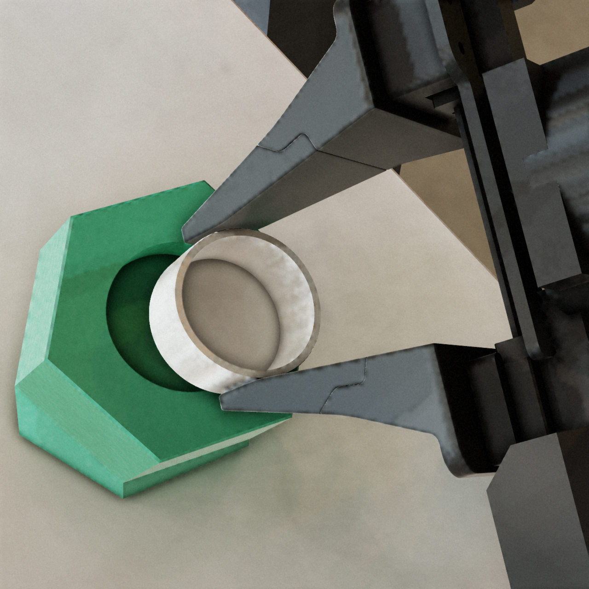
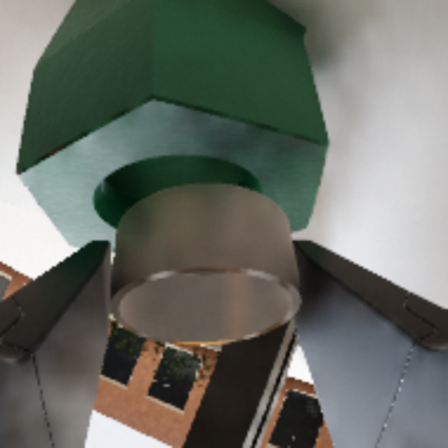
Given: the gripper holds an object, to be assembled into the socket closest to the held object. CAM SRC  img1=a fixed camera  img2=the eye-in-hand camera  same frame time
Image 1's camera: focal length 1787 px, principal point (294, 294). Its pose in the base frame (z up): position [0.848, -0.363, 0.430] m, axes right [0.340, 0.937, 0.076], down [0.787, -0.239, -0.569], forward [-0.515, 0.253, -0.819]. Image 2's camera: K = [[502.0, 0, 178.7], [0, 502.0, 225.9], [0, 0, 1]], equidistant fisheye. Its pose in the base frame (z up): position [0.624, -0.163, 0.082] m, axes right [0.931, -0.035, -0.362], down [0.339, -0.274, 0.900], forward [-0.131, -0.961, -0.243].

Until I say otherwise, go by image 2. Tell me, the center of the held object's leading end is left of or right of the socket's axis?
right
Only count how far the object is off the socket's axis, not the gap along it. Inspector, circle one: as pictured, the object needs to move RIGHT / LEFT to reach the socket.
Left
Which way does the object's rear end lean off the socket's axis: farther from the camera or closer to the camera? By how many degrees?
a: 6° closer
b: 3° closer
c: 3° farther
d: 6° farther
a
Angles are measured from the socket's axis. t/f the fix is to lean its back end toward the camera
false
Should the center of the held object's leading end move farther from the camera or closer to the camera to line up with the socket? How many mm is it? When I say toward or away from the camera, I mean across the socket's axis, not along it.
farther, 4 mm
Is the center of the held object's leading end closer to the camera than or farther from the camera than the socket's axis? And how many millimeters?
closer, 4 mm
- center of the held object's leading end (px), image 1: (216, 325)
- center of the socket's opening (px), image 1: (183, 317)
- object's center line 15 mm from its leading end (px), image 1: (241, 308)
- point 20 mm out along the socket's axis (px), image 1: (208, 298)
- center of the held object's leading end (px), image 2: (203, 231)
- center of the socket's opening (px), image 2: (178, 204)
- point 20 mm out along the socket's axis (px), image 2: (181, 284)
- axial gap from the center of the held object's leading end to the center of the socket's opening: 9 mm
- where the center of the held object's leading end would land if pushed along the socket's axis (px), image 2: (201, 194)
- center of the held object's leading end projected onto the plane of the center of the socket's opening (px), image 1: (203, 333)
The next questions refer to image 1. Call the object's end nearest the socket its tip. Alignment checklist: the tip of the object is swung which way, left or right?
left
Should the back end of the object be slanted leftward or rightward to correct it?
It should be slanted leftward.
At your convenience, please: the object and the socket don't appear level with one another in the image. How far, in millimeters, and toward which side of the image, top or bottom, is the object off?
Toward the bottom, 4 mm
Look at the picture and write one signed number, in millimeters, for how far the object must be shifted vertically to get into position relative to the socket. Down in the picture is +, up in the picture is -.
-4 mm
